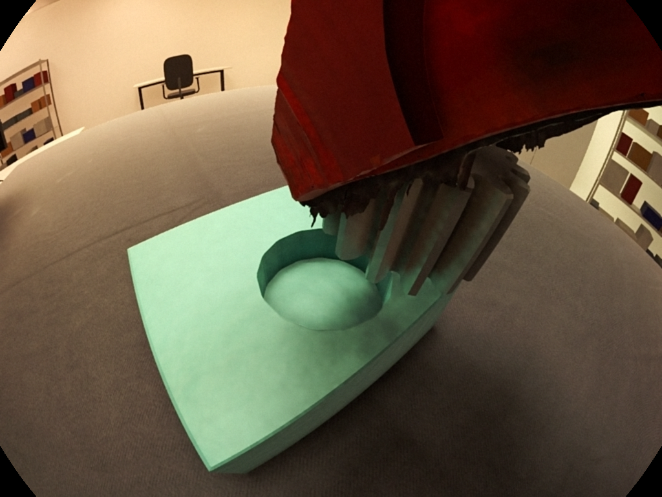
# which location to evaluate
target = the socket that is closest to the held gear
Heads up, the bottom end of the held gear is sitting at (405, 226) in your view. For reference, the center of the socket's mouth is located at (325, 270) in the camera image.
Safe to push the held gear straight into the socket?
No. Swing the held gear's tail end 2 deg left and 4 deg to the far side, pivoting on its bottom. Move the held gear 20 mm left and 1 mm to the far side. Then push it straight in.
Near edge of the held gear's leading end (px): (402, 295)
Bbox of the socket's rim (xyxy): [256, 228, 392, 329]
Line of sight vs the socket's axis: 43 deg
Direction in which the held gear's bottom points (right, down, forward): [-0.10, 0.69, 0.72]
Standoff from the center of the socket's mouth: 23 mm
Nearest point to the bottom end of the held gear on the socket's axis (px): (331, 209)
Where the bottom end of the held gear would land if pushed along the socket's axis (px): (386, 285)
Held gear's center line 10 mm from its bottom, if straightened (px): (415, 192)
